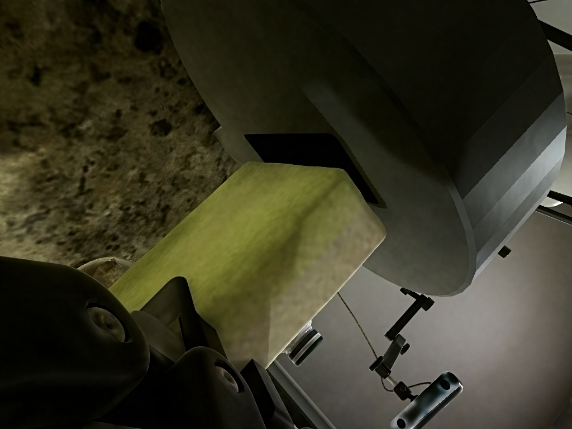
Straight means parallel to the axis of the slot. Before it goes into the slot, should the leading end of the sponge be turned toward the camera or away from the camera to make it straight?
toward
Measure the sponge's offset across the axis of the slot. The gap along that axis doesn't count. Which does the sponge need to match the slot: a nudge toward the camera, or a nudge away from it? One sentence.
It needs a nudge away from the camera.
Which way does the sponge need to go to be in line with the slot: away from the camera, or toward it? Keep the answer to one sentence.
It needs to go away from the camera.
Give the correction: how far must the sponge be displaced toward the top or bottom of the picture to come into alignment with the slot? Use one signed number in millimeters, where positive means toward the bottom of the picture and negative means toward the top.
-7.7 mm
